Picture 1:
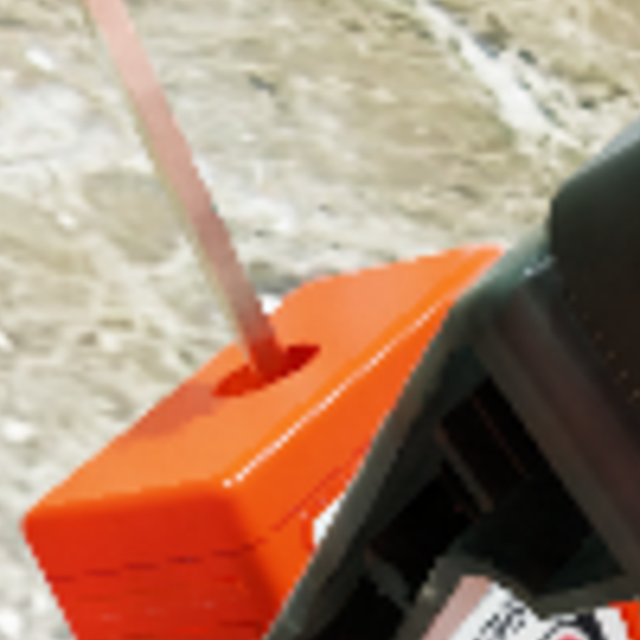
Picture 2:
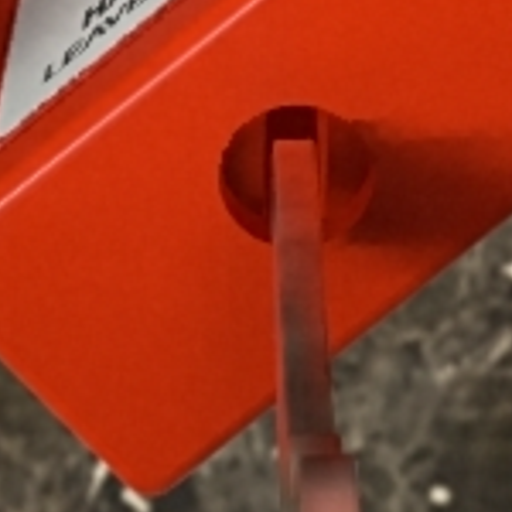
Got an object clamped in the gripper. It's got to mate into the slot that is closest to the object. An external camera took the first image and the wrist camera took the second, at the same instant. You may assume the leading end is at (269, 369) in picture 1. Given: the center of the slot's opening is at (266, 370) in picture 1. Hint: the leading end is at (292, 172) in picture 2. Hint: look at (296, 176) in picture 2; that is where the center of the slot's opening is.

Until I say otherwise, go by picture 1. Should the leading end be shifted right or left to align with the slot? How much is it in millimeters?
0.3 mm left

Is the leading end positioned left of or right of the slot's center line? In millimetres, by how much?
0.3 mm right

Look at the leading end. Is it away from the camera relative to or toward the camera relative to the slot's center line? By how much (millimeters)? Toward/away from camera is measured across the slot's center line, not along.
0.3 mm toward

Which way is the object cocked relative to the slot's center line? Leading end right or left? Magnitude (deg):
0 degrees

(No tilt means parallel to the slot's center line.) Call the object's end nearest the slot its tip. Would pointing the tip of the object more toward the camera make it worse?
Yes

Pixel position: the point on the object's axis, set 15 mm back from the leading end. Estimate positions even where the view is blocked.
(179, 176)

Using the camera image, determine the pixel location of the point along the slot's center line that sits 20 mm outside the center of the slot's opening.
(148, 113)

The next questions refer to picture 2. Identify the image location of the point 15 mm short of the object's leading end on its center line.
(301, 343)

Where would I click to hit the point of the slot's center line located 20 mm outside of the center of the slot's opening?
(307, 402)

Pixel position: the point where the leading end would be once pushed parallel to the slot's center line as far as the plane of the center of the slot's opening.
(292, 171)

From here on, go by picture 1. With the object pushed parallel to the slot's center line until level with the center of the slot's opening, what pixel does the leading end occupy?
(269, 370)
